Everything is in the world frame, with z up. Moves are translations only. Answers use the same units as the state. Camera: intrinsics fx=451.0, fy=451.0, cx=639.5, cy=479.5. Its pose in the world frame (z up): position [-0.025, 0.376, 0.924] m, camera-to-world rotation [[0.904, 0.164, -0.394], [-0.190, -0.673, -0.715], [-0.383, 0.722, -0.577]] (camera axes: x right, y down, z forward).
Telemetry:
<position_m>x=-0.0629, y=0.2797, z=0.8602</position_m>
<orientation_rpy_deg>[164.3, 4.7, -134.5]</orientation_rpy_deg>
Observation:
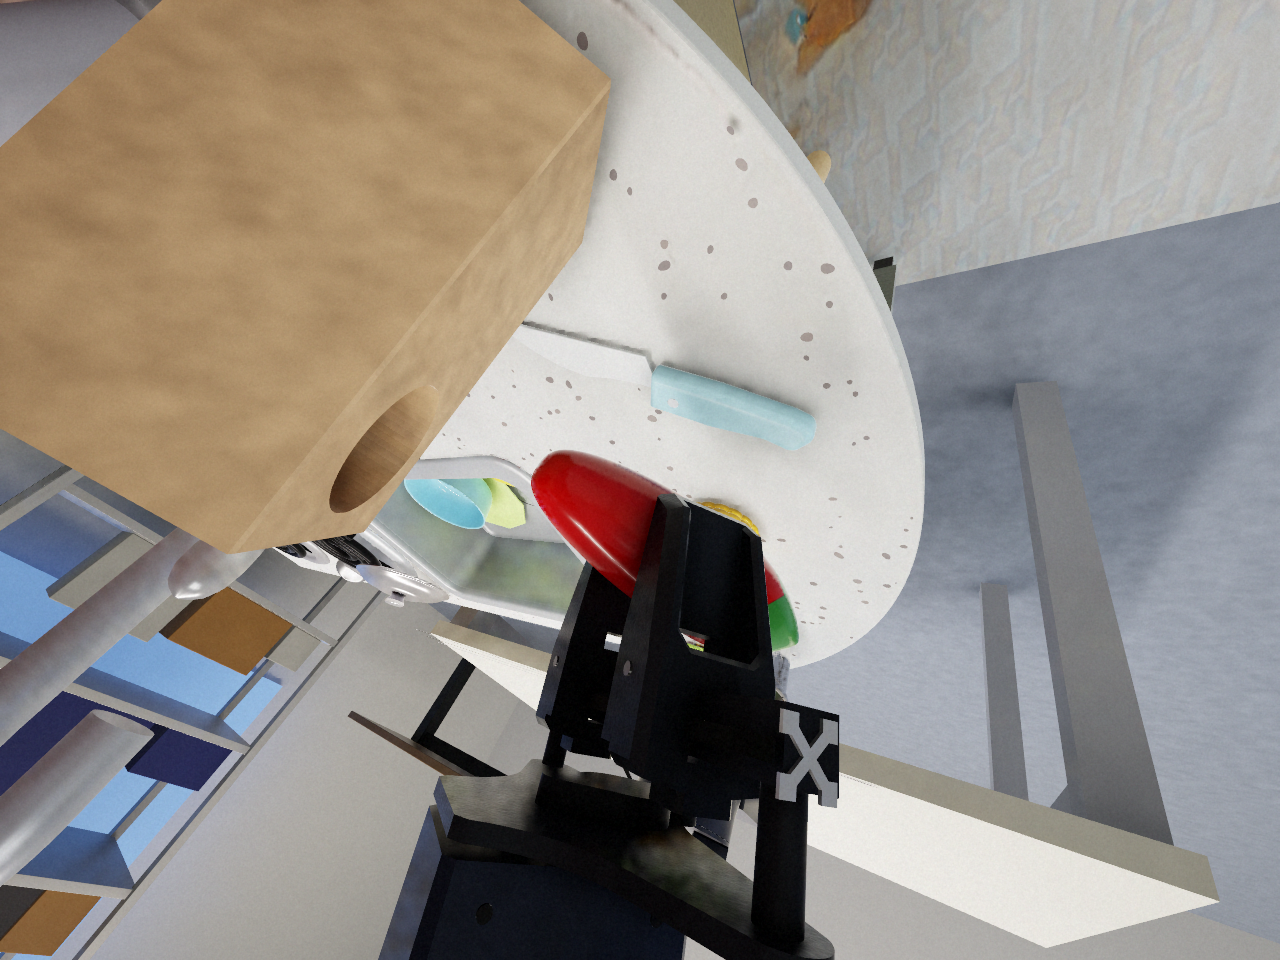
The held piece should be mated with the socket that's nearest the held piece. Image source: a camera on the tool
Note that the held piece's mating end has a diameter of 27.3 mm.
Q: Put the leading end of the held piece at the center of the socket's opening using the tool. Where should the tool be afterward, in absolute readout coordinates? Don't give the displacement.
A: x=-0.0804, y=0.2981, z=0.8779
